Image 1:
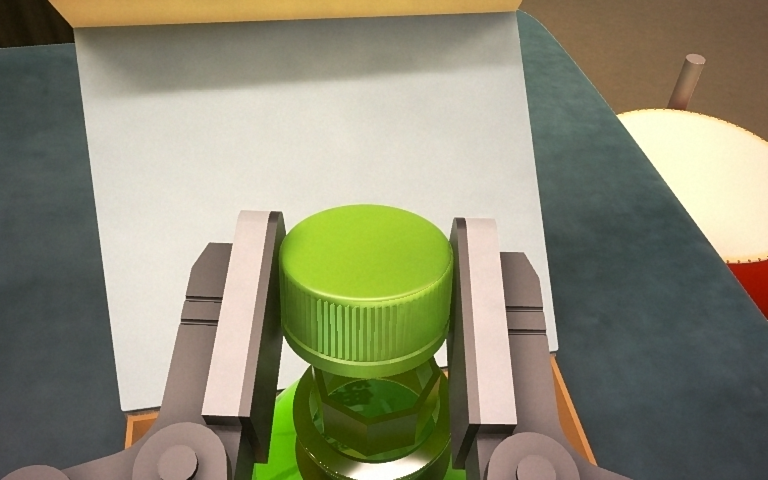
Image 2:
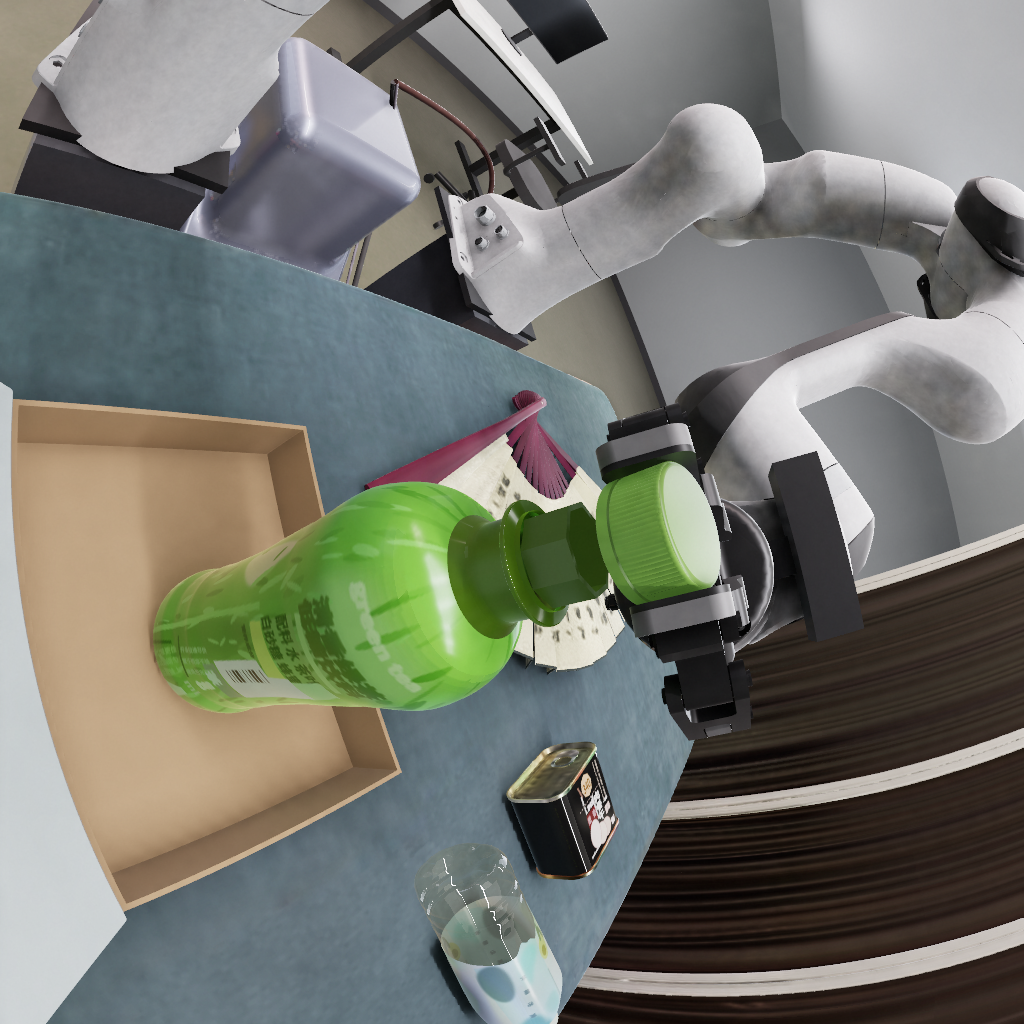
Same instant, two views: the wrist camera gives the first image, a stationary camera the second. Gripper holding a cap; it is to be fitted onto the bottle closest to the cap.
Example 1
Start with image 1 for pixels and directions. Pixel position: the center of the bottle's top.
(375, 366)
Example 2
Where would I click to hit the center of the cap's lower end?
(365, 318)
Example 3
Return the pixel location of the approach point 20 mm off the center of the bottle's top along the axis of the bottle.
(377, 301)
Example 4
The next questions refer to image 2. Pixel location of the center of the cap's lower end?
(633, 543)
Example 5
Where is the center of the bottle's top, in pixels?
(589, 548)
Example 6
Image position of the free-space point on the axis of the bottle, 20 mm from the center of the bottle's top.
(665, 526)
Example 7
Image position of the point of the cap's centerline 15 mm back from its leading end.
(690, 524)
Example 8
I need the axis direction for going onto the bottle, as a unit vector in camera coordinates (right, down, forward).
[-0.83, 0.28, 0.48]
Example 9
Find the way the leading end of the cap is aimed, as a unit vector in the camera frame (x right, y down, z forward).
[-0.70, 0.30, 0.64]
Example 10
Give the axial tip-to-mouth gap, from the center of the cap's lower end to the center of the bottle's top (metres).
0.0122 m
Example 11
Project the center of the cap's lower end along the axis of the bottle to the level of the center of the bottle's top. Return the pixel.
(587, 556)
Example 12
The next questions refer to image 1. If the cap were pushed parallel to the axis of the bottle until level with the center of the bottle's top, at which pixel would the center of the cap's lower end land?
(365, 356)
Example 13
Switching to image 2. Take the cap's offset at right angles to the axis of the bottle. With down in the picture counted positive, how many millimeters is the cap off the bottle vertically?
1.7 mm
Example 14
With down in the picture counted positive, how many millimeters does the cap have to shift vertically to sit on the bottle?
-1.7 mm
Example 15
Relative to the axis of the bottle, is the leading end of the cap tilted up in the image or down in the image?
Down
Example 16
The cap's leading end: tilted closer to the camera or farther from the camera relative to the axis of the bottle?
Farther
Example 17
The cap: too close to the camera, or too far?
Too close
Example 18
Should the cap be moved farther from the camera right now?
Yes
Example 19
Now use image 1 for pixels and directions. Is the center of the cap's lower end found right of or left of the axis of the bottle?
Left
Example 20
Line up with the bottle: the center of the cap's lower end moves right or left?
Right
